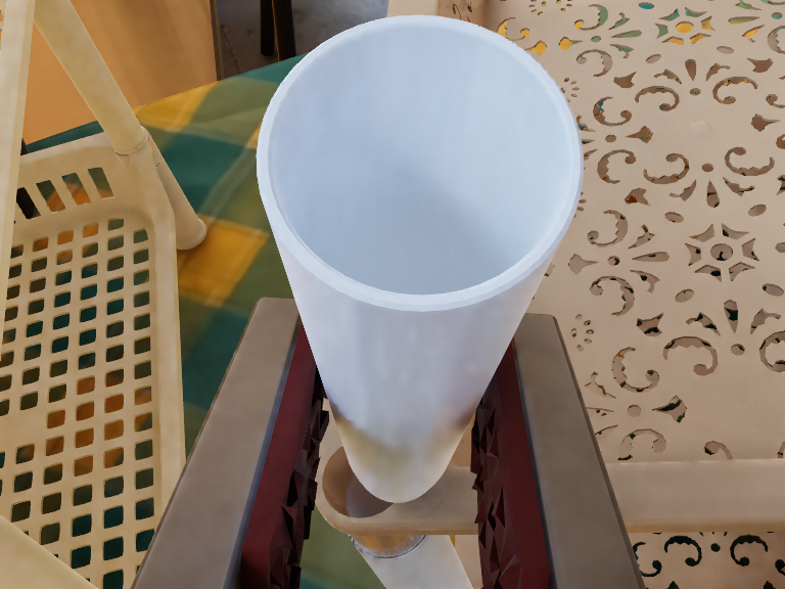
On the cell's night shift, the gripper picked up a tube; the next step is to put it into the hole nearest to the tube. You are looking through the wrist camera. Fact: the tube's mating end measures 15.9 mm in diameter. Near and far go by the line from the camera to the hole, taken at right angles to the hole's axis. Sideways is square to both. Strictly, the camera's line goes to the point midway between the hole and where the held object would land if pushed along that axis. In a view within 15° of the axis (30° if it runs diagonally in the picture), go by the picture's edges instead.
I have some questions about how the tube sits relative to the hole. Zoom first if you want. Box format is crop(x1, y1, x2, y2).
crop(180, 200, 550, 570)
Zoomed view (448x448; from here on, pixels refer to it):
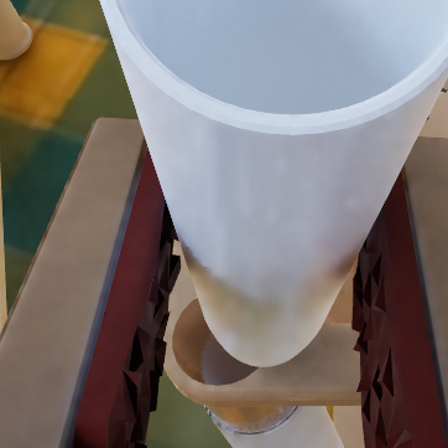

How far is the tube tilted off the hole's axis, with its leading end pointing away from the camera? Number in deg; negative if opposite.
22

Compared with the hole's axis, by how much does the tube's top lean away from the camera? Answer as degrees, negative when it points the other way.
-22

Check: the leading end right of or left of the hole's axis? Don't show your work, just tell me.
Right

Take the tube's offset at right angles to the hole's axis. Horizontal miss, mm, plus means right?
6.8 mm

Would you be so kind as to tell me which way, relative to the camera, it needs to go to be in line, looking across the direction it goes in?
Away from the camera

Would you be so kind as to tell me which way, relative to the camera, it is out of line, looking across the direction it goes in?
Toward the camera

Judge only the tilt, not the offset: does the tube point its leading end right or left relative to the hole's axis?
Left
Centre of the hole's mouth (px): [223, 334]
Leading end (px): [263, 314]
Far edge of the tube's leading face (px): [240, 269]
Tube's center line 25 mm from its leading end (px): [265, 287]
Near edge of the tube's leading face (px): [287, 361]
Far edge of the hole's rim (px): [202, 293]
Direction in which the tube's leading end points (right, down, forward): [-0.01, 0.31, 0.95]
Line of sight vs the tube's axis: 8°
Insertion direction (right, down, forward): [0.22, 0.58, 0.79]
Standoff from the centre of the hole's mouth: 7.5 mm
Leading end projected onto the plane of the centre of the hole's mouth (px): [273, 336]
